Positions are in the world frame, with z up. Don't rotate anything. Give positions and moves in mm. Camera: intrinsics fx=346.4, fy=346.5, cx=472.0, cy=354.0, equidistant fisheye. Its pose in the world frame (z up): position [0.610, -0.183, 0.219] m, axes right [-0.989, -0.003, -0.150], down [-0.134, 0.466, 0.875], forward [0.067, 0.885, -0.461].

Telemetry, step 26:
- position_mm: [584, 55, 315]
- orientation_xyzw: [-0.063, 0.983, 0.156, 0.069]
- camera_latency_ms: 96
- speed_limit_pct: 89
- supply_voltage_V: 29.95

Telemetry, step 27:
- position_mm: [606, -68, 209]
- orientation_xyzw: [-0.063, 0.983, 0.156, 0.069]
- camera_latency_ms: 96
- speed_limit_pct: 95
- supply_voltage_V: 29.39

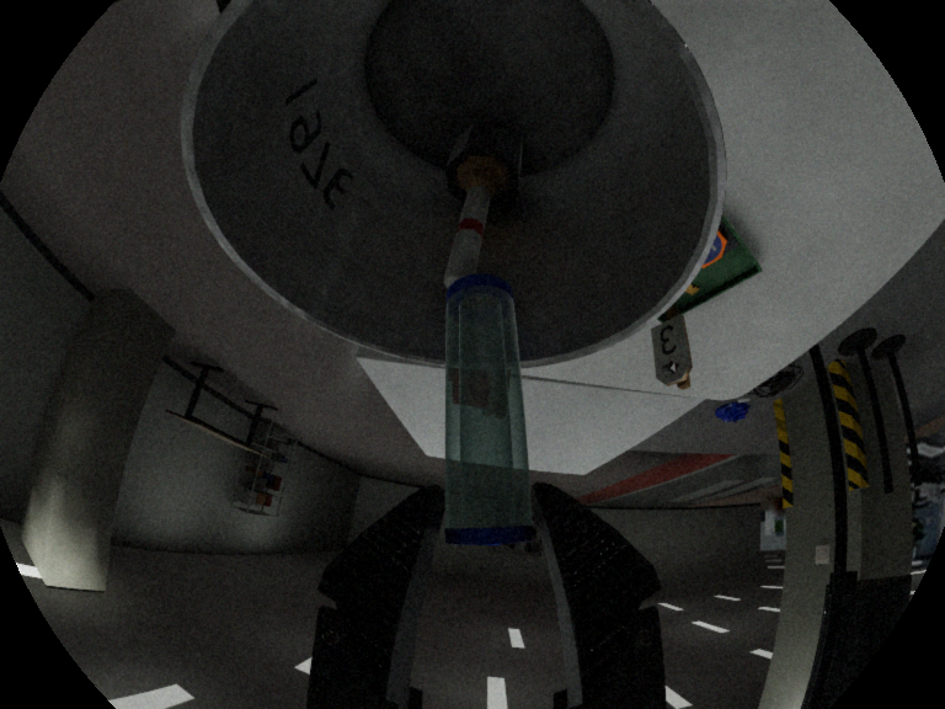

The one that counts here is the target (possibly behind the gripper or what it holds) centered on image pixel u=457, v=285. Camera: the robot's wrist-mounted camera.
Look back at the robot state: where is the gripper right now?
[606, -68, 209]
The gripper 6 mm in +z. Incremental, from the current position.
[0, 0, 6]
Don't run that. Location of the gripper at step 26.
[584, 55, 315]
